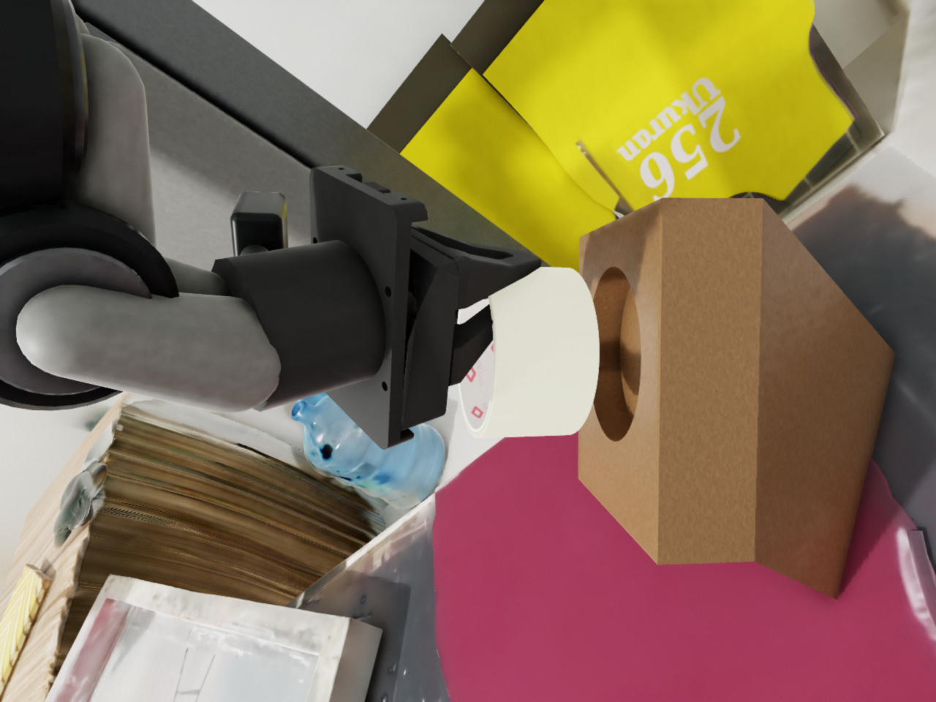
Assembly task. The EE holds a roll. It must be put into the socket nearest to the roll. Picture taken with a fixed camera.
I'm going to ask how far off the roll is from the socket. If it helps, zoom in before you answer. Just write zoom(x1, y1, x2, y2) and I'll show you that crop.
zoom(410, 170, 770, 530)
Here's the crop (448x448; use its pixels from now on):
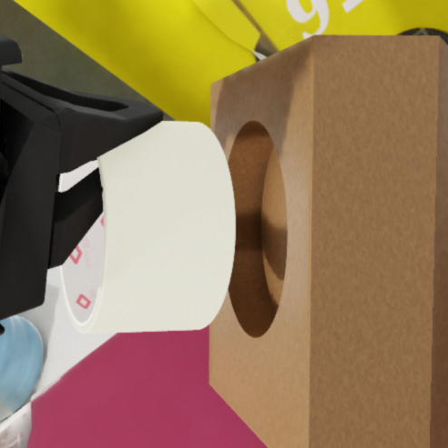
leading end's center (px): (192, 225)
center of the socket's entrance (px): (250, 229)
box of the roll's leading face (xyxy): [158, 122, 236, 329]
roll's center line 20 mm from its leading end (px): (145, 226)
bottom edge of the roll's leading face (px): (192, 329)
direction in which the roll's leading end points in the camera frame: [0.98, 0.00, 0.22]
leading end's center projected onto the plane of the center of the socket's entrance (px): (250, 225)
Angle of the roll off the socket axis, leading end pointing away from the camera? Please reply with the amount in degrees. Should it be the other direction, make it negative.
9
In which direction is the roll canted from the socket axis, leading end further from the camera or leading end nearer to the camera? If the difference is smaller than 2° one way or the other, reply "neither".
further
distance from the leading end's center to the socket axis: 2.0 mm
